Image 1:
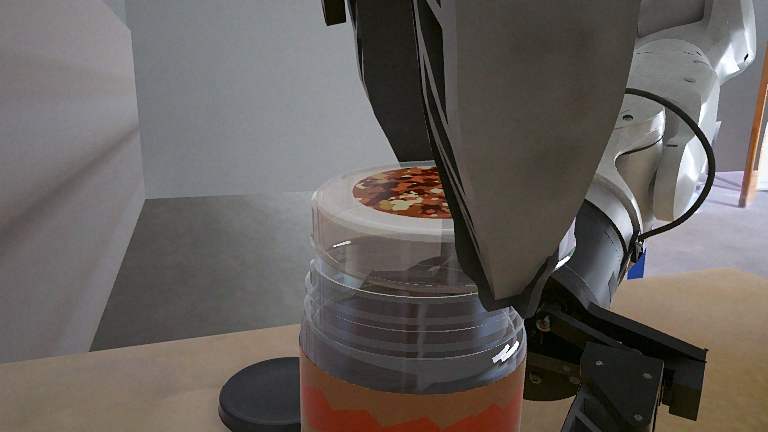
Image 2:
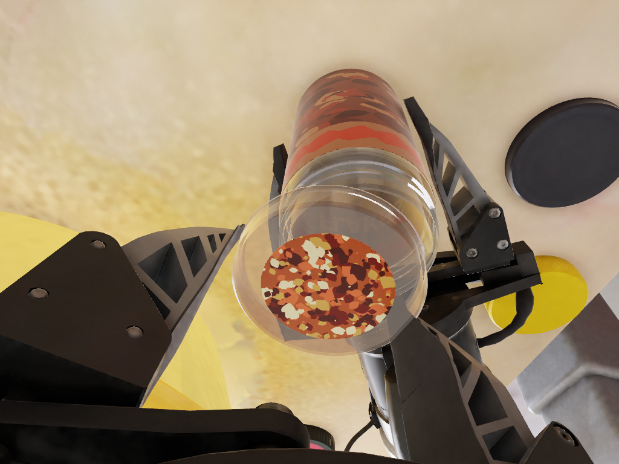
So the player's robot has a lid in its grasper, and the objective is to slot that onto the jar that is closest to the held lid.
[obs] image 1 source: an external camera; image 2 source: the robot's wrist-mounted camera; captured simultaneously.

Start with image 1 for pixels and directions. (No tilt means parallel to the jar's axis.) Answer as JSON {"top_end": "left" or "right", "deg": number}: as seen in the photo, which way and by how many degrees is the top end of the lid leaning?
{"top_end": "left", "deg": 2}

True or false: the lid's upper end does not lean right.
true

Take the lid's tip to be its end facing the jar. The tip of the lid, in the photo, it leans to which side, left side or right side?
right

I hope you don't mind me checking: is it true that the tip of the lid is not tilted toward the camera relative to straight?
Yes

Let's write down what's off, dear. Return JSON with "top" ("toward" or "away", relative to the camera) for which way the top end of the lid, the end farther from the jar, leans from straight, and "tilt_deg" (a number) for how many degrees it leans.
{"top": "toward", "tilt_deg": 6}

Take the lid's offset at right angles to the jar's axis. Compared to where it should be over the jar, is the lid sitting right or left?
right

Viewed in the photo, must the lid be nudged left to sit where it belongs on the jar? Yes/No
Yes

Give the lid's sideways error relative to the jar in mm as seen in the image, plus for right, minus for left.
+6.5 mm

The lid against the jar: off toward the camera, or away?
toward the camera

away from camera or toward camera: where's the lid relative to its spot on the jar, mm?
toward camera, 8.8 mm

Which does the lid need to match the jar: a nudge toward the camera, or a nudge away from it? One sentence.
It needs a nudge away from the camera.
